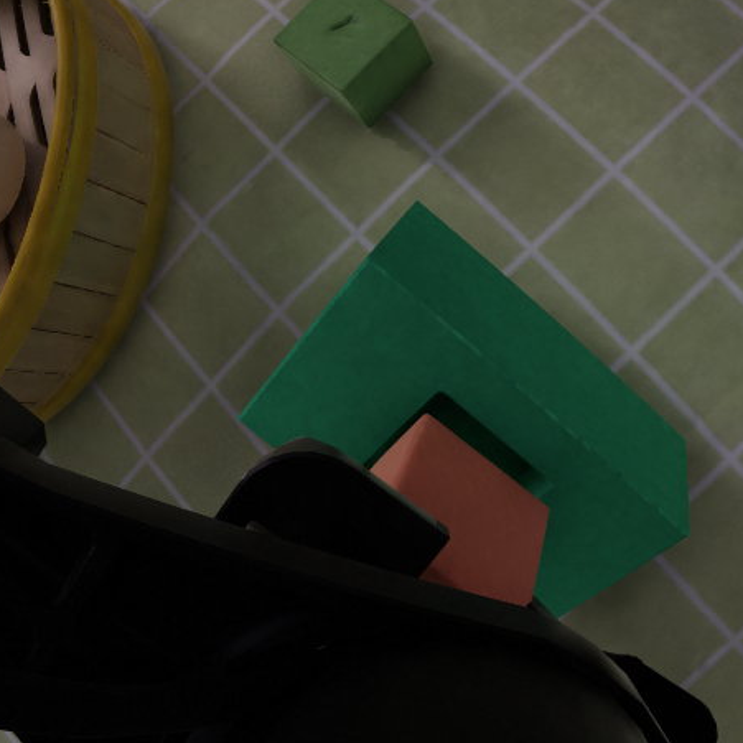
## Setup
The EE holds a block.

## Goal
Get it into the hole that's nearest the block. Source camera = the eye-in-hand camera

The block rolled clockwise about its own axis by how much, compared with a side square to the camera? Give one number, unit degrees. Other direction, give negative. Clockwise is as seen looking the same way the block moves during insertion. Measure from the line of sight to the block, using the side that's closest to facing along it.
22
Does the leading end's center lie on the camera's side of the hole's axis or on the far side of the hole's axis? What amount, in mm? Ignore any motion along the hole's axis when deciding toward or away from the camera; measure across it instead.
camera's side, 7 mm
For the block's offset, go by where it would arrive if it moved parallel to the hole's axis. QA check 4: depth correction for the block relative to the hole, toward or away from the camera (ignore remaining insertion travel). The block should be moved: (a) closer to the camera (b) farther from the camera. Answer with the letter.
b
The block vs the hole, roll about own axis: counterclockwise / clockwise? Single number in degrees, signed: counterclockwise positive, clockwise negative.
2
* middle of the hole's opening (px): (450, 480)
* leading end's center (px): (441, 506)
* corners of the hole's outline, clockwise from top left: (350, 475), (439, 388), (555, 485), (458, 558)
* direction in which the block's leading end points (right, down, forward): [0.25, -0.53, 0.81]
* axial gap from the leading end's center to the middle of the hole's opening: 18 mm
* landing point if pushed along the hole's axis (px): (458, 460)
